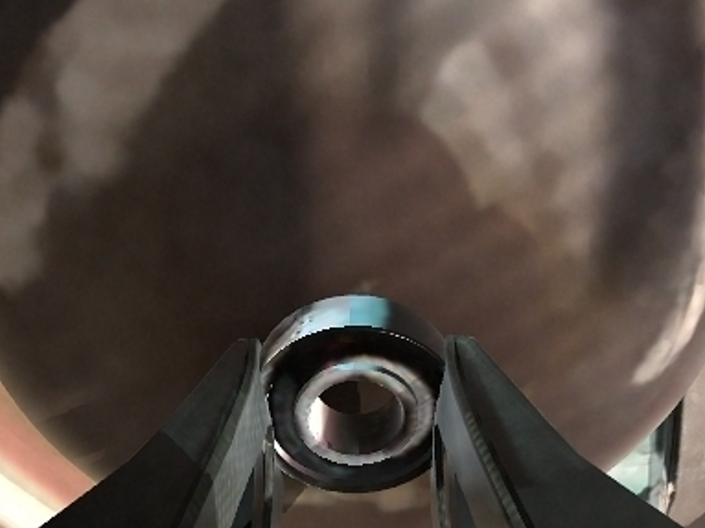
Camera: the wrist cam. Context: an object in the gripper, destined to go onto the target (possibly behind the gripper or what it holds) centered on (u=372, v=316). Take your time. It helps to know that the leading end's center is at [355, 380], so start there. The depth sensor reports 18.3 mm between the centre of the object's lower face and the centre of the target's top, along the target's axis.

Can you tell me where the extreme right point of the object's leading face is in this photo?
[455, 371]

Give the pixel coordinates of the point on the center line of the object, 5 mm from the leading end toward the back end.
[356, 400]

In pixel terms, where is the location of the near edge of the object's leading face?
[346, 293]

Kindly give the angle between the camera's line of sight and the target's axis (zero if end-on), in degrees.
33°

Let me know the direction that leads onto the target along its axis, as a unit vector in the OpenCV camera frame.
[-0.06, -0.29, 0.95]

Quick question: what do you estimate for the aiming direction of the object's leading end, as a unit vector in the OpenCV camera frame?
[-0.03, -0.23, 0.97]

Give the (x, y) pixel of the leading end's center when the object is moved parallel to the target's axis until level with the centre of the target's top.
[350, 312]

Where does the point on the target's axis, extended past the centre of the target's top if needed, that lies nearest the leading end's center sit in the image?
[380, 384]

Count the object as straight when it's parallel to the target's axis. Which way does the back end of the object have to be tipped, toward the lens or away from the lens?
Away from the lens

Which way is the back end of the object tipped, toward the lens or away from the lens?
Toward the lens

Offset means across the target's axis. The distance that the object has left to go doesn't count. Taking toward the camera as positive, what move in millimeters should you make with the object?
-1.2 mm

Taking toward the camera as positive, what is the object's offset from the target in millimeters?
1.2 mm

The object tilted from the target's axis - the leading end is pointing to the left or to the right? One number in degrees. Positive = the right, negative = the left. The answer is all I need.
1

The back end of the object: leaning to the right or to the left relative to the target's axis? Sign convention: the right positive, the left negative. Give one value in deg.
-1
